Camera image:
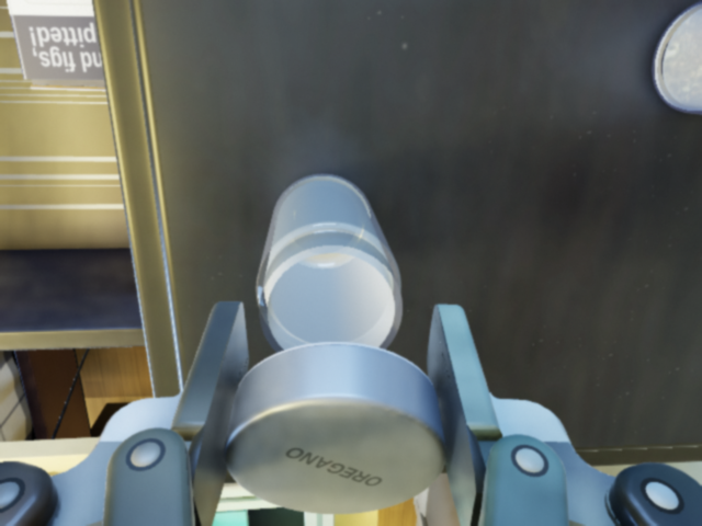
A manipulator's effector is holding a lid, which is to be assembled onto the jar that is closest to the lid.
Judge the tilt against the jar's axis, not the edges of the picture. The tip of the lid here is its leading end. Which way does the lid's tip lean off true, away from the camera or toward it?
Toward
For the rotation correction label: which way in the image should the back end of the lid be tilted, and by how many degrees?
Right, 4.7°
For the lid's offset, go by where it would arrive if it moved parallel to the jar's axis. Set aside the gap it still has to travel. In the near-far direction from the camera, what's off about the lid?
It's too far from the camera.
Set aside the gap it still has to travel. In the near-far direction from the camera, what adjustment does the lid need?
Move it nearer the camera.
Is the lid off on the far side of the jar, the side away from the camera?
Yes
